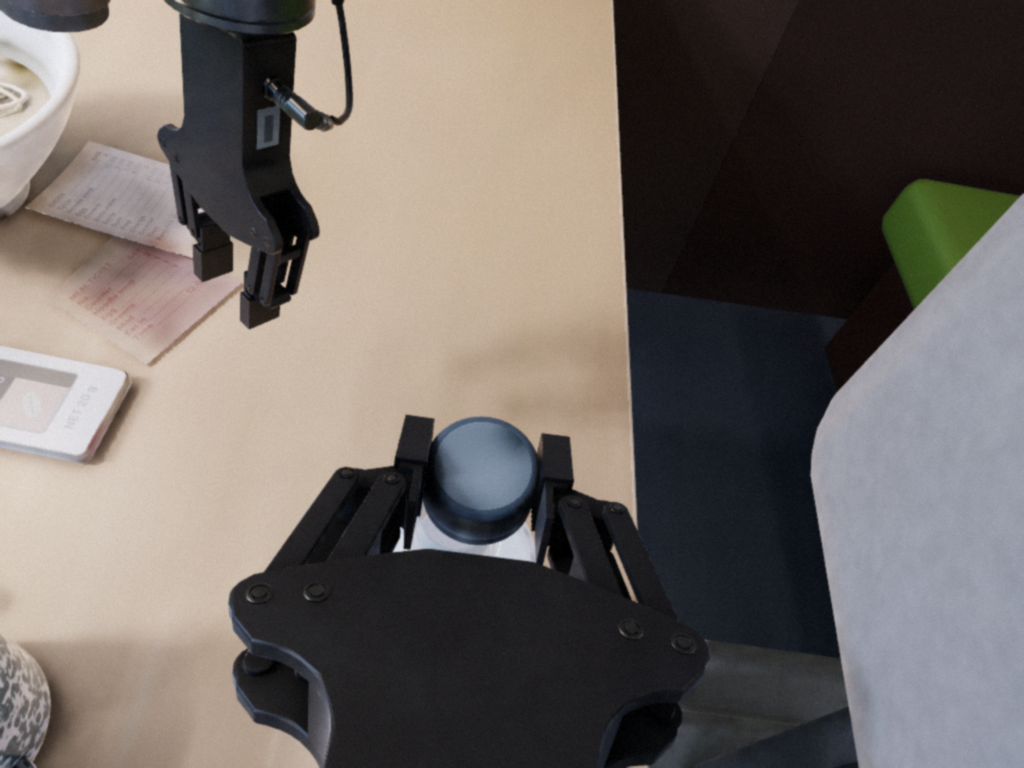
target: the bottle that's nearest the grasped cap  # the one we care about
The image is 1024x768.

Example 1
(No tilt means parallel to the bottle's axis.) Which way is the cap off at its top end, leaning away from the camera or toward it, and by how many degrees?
Toward the camera, 2°
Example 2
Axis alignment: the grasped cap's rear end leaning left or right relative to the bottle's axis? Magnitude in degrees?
left, 1°
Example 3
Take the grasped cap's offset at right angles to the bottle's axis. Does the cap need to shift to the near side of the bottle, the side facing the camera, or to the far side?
far
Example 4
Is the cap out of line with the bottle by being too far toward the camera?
Yes
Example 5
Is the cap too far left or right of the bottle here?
right
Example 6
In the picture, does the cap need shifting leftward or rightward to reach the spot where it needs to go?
It needs shifting leftward.
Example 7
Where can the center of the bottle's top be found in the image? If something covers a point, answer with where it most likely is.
x=456, y=515
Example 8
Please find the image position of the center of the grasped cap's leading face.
x=477, y=492
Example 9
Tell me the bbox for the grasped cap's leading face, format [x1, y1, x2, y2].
[422, 444, 532, 546]
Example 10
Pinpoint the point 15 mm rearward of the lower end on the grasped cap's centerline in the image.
x=482, y=468
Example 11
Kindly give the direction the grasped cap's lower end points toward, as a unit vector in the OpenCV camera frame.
[-0.12, 0.54, 0.83]
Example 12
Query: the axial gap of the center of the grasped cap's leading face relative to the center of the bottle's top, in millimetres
31 mm
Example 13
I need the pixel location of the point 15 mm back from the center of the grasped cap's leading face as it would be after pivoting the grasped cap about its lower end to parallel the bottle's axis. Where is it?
x=484, y=467
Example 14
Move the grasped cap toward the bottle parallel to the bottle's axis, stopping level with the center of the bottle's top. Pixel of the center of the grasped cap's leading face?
x=466, y=536
